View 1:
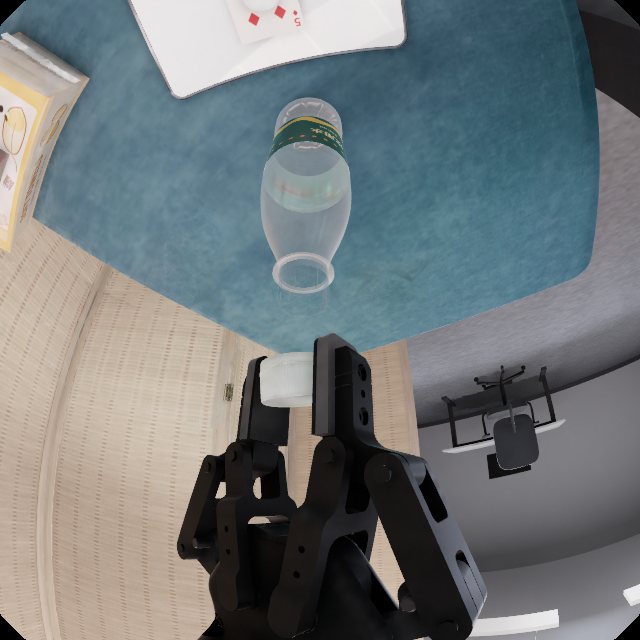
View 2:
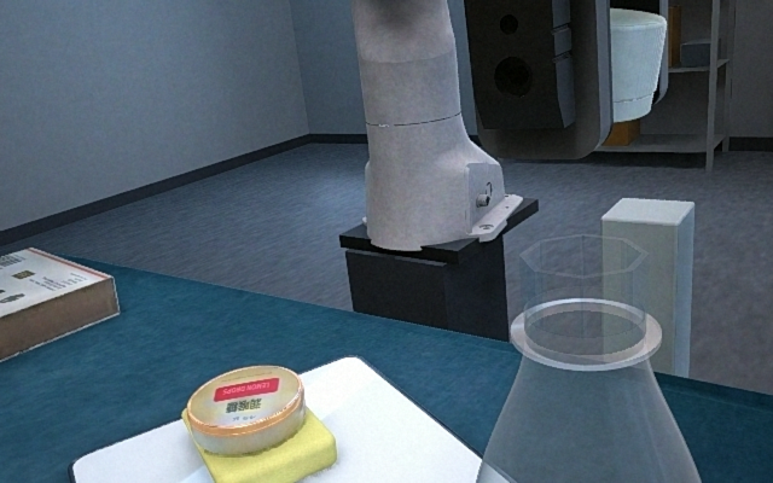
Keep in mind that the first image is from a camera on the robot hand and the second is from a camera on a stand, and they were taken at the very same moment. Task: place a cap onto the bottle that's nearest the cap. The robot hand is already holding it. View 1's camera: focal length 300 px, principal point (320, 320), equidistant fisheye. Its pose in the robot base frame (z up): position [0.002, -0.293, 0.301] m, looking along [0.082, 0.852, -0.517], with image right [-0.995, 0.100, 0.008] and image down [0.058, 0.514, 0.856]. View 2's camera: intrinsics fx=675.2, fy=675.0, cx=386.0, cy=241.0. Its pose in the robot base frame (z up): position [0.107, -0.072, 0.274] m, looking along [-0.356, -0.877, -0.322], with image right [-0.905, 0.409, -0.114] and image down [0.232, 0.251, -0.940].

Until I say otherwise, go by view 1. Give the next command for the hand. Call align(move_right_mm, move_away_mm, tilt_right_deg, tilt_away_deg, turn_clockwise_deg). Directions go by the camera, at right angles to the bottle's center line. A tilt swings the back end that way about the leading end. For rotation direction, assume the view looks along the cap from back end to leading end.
align(1.5, 1.8, -5, -7, 0)
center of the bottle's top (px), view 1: (302, 303)
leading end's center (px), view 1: (297, 362)
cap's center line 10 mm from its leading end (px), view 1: (298, 386)
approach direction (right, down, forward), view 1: [-0.01, -0.86, 0.52]
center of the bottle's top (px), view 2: (582, 254)
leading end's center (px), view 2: (567, 103)
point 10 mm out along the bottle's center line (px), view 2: (581, 208)
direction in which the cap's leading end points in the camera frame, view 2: [0.00, 0.91, 0.42]
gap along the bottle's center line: 31 mm
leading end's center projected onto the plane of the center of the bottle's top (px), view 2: (571, 252)
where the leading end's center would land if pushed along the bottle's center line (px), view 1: (299, 301)
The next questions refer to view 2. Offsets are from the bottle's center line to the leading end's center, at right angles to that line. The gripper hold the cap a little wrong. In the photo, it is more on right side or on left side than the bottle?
Left side
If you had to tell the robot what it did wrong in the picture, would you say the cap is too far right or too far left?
I'd say it's too far left.
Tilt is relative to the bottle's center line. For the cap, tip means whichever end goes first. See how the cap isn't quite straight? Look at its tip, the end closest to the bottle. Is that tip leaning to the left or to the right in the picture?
Left
